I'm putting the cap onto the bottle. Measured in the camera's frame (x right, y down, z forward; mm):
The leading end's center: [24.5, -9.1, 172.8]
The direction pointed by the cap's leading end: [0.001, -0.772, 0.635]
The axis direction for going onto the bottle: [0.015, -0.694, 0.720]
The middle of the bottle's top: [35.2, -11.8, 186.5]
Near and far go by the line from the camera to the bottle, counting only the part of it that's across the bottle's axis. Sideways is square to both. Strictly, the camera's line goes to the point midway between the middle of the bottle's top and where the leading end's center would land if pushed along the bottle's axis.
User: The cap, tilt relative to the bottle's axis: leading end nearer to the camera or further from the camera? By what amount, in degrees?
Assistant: 7° nearer
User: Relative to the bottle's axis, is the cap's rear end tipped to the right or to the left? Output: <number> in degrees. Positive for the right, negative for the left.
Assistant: -1
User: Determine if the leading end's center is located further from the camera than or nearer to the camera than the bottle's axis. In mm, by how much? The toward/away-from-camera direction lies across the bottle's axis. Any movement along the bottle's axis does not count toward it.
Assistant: 10 mm nearer
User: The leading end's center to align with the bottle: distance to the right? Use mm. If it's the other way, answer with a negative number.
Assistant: 8
